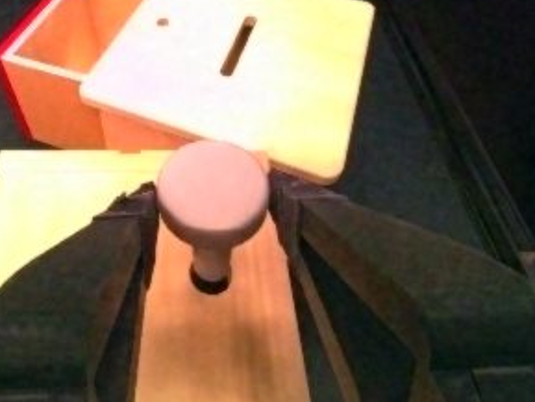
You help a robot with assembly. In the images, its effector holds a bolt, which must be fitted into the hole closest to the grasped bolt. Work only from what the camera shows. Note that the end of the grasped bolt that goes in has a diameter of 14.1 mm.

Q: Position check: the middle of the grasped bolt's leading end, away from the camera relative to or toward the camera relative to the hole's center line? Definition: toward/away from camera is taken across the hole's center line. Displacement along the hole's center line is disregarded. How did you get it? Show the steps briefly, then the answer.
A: Lower end at (211, 263), hole at (210, 272)
Gap along the axis ≈ 2.6 mm
Pushed straight in, it lands at (211, 266)
Its miss has a component of 6.0 px away from the camera
Scale that way ≈ 2.58 px/mm
Offset = 6.0 / 2.58 = 2.3 mm
=> away
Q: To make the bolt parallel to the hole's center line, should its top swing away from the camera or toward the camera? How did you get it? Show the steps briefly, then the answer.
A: Lower end at (211, 263)
50 mm back along its center line: (212, 191)
If it were straight, that would be at (222, 200)
The difference has a component of 6.4 px away from the camera
At about 2.93 px/mm, that's 6.4 / 2.93 = 2.2 mm
Its top leans asin(2.2 / 50) = 3° that way, so its lower end points toward the camera
=> toward
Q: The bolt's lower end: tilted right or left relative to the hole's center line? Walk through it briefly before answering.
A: Lower end at (211, 263)
50 mm back along its center line: (212, 191)
If it were straight, that would be at (222, 200)
The difference has a component of 11.4 px left
At about 3.35 px/mm, that's 11.4 / 3.35 = 3.4 mm
Its top leans asin(3.4 / 50) = 4° that way, so its lower end points right
=> right
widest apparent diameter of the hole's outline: 45 px
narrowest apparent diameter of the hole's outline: 41 px
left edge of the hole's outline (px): (189, 267)
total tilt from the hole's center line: 5°
